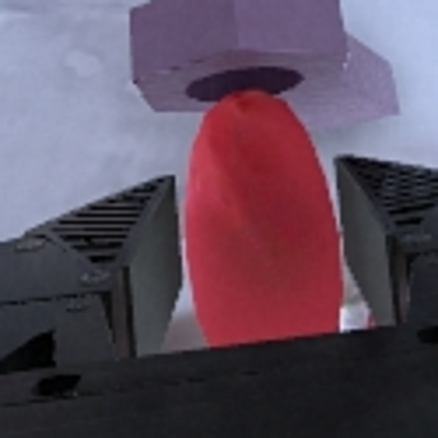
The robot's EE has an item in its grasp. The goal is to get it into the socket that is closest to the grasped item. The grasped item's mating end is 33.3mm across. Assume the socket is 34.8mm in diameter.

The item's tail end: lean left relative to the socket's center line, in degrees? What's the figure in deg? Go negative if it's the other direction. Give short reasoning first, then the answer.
Leading end at (244, 93)
50 mm back along its center line: (268, 292)
If it were straight, that would be at (267, 292)
The difference has a component of 1.1 px right
At about 4.09 px/mm, that's 1.1 / 4.09 = 0.3 mm
Its tail end leans asin(0.3 / 50) = 0° that way
Final answer: 0
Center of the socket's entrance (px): (244, 86)
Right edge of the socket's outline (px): (304, 78)
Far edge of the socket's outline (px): (245, 101)
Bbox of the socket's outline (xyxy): [183, 66, 304, 102]
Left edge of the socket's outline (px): (183, 93)
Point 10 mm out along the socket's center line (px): (248, 120)
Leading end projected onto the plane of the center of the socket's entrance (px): (242, 80)
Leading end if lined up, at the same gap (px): (245, 99)
